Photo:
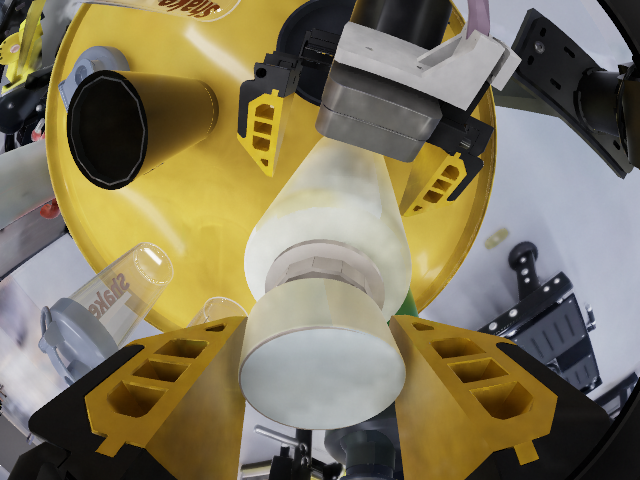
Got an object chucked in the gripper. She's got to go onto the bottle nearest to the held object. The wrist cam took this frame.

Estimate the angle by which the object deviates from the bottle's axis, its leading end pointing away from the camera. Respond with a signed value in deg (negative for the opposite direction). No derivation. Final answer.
6
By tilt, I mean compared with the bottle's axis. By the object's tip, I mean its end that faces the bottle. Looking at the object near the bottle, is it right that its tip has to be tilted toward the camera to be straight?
Yes
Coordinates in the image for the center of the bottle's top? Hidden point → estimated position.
[319, 311]
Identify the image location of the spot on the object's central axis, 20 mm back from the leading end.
[316, 380]
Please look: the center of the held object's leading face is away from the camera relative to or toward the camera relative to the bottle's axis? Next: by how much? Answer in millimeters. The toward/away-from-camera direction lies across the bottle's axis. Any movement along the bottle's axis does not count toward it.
0 mm
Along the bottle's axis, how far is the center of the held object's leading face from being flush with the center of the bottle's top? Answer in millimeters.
11 mm
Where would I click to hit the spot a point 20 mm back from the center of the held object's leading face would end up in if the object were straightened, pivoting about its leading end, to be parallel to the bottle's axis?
[305, 383]
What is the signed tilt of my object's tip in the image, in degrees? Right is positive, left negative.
-8°
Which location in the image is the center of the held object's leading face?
[315, 333]
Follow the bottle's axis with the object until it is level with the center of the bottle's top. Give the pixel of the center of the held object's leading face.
[319, 311]
